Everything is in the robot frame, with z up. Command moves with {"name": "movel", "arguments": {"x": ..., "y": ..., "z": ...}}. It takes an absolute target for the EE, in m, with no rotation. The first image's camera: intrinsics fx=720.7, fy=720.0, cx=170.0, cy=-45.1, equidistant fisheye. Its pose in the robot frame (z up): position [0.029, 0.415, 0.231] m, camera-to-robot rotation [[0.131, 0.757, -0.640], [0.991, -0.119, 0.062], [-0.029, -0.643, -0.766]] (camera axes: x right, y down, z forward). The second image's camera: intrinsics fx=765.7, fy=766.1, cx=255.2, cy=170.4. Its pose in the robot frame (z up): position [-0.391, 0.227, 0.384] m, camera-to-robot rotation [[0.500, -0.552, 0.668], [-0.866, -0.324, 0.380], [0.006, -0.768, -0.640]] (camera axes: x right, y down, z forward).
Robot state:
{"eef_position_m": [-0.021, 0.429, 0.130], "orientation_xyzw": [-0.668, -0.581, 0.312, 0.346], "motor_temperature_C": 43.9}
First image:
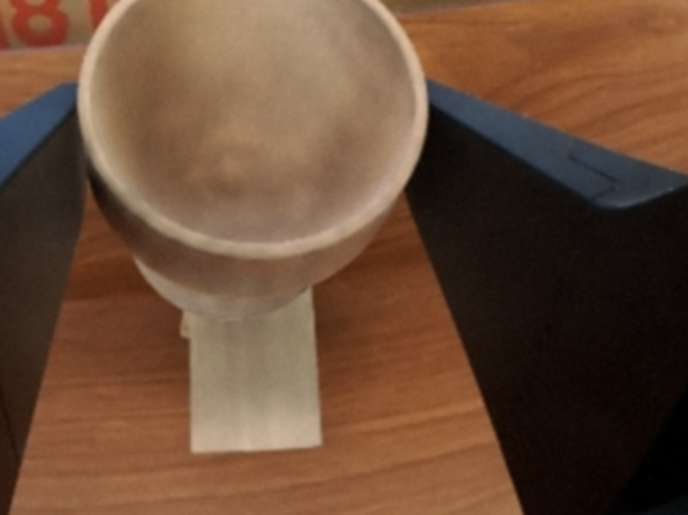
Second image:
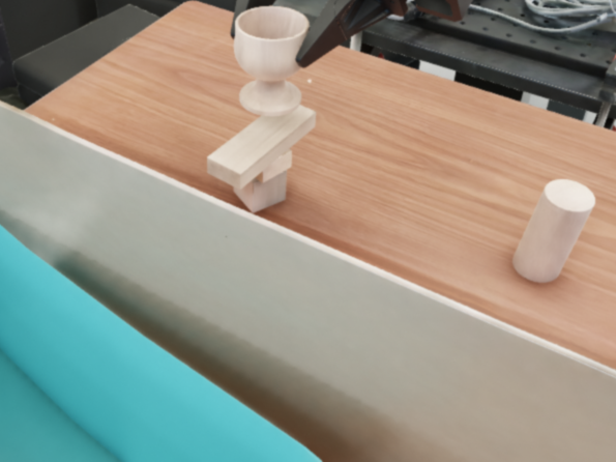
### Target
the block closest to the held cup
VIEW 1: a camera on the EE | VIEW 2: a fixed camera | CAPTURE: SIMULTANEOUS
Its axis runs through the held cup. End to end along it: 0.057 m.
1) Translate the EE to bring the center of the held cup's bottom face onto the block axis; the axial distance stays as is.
{"name": "movel", "arguments": {"x": -0.019, "y": 0.435, "z": 0.130}}
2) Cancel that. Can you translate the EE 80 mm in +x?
{"name": "movel", "arguments": {"x": 0.059, "y": 0.429, "z": 0.130}}
